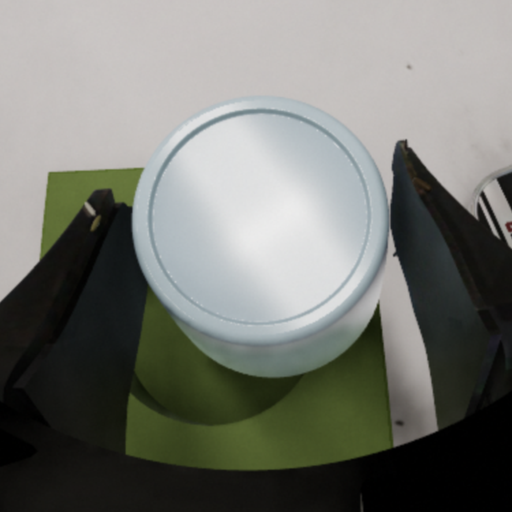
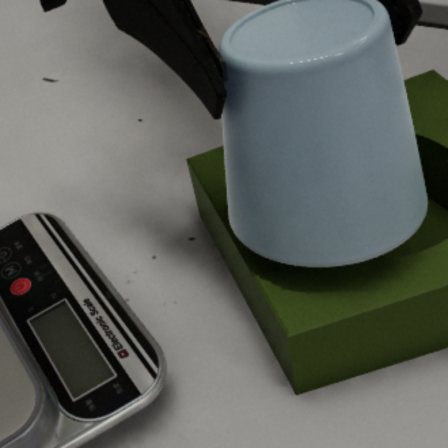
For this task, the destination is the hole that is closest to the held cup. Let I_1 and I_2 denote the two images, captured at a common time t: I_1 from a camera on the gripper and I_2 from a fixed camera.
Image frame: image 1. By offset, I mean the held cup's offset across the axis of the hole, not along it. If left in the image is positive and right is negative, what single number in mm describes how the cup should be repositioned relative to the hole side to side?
+23.6 mm
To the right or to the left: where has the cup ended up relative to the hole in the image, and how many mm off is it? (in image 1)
To the right, 23.6 mm
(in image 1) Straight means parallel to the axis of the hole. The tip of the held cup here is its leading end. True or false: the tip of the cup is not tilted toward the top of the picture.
False
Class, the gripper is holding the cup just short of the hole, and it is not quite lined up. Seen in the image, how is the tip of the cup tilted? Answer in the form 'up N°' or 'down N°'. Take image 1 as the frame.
up 7°
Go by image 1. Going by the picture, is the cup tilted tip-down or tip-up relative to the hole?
tip-up
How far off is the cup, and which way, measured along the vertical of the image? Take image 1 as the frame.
13.7 mm toward the top
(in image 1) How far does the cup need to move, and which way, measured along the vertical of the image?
13.7 mm toward the bottom
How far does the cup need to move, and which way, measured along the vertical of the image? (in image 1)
13.7 mm toward the bottom
